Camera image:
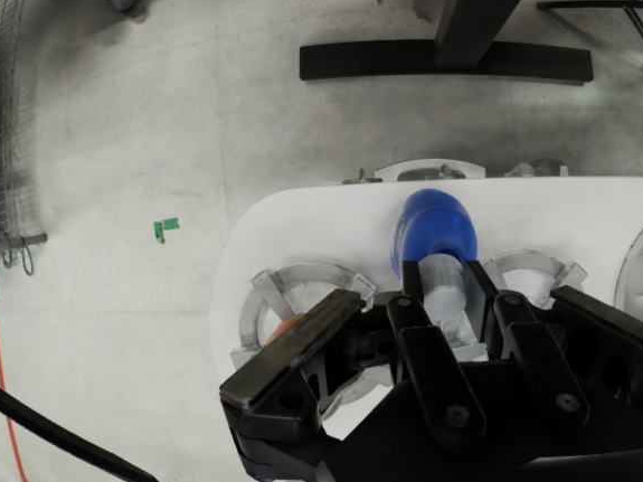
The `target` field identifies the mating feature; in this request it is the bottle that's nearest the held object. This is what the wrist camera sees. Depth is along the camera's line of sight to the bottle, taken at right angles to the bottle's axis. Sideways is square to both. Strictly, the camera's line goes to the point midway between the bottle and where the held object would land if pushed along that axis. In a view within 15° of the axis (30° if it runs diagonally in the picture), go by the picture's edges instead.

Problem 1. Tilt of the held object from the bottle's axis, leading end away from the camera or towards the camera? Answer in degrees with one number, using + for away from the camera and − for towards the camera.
-15
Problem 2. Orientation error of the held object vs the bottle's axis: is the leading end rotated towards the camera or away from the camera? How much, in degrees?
Towards, 15°
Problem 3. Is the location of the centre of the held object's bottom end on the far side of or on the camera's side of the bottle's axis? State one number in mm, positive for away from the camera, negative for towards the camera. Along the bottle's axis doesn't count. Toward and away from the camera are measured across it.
+1.2
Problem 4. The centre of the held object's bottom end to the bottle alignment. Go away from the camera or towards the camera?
Towards
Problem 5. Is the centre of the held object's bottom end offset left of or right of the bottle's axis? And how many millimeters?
Left, 6.5 mm
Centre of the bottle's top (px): (447, 265)
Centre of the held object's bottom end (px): (437, 275)
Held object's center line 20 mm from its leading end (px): (443, 299)
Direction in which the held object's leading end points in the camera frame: [0.01, -0.41, 0.91]
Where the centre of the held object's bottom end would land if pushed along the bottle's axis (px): (436, 274)
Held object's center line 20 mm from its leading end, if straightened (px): (443, 287)
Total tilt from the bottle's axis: 17°
